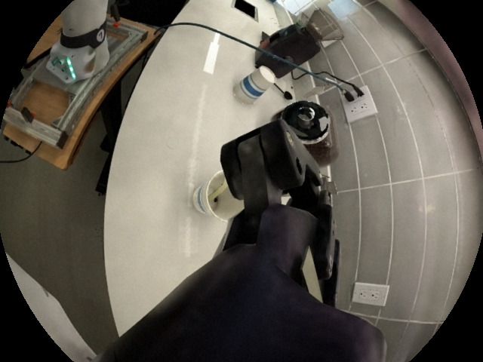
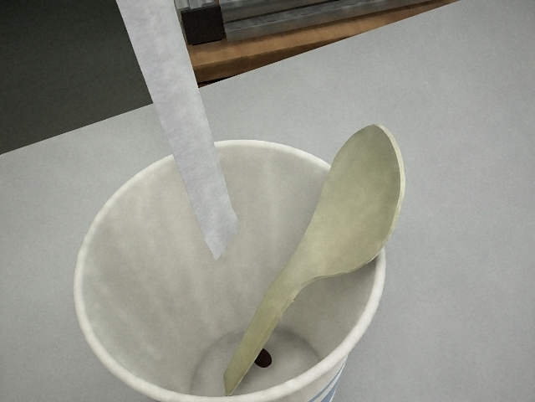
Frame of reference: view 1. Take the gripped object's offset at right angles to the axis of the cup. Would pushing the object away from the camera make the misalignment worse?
No

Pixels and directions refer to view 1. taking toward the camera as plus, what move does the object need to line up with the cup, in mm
-0.8 mm

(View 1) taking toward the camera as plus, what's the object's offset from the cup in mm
+0.8 mm

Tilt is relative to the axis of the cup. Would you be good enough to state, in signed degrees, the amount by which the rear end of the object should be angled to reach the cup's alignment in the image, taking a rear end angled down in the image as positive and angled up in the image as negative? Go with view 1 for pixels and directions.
-3.1°

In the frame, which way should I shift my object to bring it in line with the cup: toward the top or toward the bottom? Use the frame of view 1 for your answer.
bottom
